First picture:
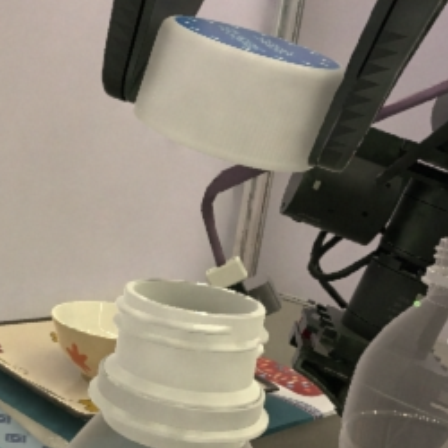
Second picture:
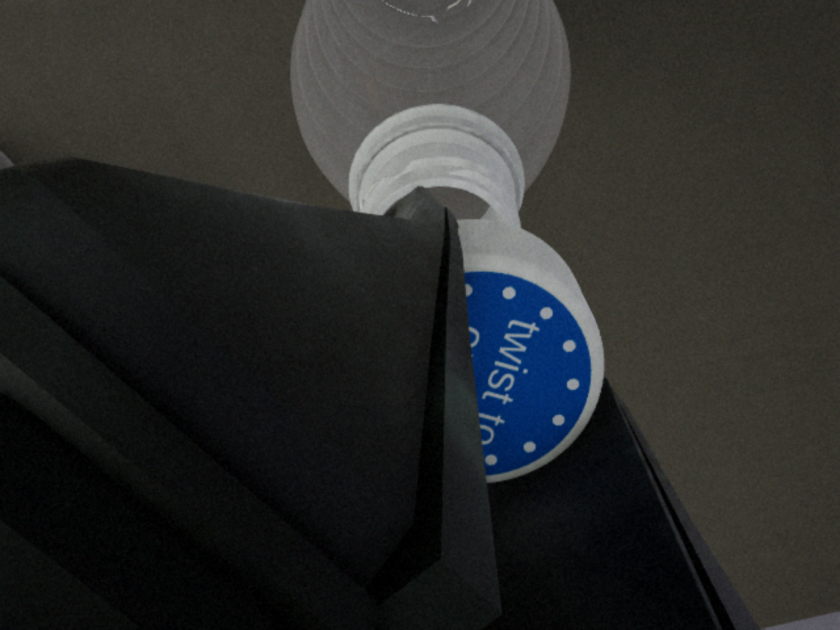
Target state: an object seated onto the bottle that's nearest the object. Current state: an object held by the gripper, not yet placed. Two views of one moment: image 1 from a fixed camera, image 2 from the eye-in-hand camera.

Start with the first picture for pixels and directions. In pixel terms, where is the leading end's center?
[222, 134]
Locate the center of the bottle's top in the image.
[194, 295]
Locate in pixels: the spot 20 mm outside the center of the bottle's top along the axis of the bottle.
[212, 183]
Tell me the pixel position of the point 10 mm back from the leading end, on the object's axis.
[243, 75]
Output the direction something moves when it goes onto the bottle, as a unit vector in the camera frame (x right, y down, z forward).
[-0.11, 0.97, 0.20]
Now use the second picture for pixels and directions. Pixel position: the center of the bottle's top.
[439, 246]
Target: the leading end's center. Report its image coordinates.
[471, 329]
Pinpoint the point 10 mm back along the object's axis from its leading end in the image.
[476, 359]
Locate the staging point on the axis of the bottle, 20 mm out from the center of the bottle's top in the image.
[445, 318]
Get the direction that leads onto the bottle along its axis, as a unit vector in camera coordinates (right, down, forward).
[-0.02, -0.59, 0.81]
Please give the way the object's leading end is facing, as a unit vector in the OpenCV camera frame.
[0.00, -0.35, 0.94]
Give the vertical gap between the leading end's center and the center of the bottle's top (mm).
28.7 mm
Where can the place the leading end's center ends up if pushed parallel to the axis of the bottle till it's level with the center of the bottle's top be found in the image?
[458, 221]
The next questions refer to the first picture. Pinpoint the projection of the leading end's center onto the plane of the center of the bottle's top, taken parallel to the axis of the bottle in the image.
[195, 302]
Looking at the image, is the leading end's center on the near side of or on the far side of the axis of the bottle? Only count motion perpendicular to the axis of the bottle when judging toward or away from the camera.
near side
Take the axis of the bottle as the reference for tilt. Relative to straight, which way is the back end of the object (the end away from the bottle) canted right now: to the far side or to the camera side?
Camera side
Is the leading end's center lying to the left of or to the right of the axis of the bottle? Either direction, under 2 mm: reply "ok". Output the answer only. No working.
ok
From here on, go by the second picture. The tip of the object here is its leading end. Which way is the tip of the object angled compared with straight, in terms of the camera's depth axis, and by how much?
Away from the camera, 15.8°
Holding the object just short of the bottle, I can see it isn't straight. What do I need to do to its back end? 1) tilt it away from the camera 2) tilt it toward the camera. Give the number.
1
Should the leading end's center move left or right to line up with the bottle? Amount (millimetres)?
left, 3.5 mm
